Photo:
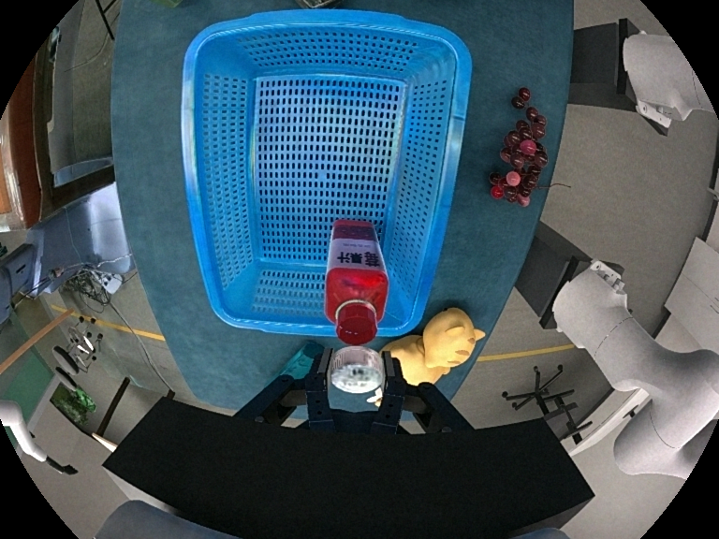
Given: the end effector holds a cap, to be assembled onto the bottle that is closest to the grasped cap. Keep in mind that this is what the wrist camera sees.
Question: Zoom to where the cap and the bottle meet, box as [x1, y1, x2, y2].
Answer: [290, 290, 400, 400]
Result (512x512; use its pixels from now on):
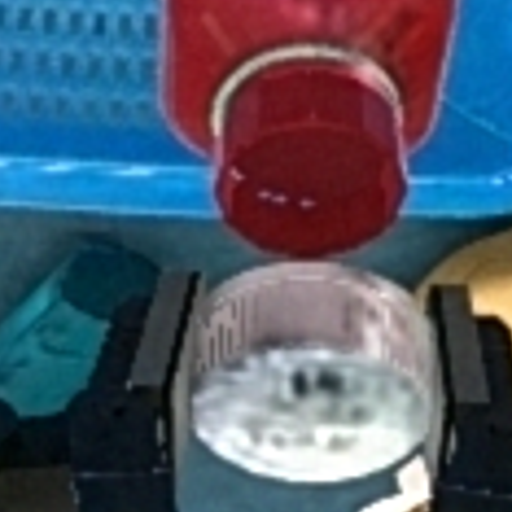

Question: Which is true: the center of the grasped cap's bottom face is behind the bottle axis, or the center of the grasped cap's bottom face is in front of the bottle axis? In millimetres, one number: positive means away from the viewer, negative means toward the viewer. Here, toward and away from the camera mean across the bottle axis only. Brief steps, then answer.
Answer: Leading end at (311, 340), bottle at (310, 193)
Gap along the axis ≈ 23.0 mm
Pushed straight on, it lands at (307, 242)
Its miss has a component of 49.0 px away from the viewer
Scale that way ≈ 3.91 px/mm
Offset = 49.0 / 3.91 = 12.5 mm
Answer: 12.5

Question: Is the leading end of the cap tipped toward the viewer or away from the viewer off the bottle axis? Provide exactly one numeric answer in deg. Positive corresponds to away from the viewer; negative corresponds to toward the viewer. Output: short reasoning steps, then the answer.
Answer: If it were straight, the cap would be seen about 51° from end-on
It's seen about 52° from end-on
Its tail end leans 52 - 51 = 1° away from the viewer, so its leading end points toward the viewer
Answer: -1
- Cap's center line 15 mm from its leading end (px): (308, 412)
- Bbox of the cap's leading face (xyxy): [193, 262, 431, 407]
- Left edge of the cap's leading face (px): (193, 337)
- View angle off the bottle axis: 44°
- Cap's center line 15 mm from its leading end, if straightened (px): (315, 411)
